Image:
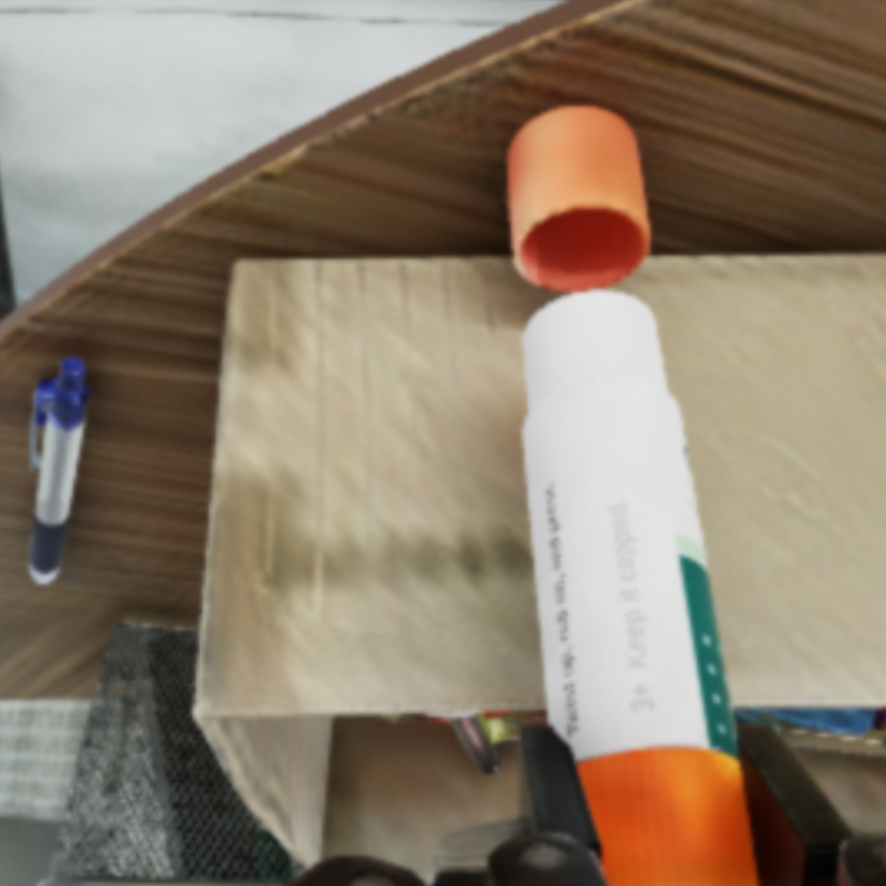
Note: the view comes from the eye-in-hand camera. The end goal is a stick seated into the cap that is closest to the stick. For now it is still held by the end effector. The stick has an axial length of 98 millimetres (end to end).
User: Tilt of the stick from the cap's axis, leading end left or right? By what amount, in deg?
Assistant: 1 degree left

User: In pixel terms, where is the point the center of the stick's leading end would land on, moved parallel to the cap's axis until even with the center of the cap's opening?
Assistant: (577, 225)

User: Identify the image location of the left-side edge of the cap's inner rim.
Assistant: (518, 259)

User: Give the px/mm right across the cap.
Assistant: 5.3

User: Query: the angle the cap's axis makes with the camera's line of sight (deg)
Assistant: 51

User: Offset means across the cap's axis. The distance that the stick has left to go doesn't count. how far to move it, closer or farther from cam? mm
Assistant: farther, 7 mm

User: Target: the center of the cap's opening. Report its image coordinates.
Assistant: (581, 250)

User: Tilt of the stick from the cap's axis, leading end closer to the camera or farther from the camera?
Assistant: Farther

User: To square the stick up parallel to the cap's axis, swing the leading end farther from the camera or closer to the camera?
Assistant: Closer

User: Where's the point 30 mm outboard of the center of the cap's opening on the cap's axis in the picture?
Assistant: (594, 383)

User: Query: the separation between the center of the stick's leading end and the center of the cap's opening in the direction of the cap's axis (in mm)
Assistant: 25

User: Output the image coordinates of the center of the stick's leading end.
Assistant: (589, 335)
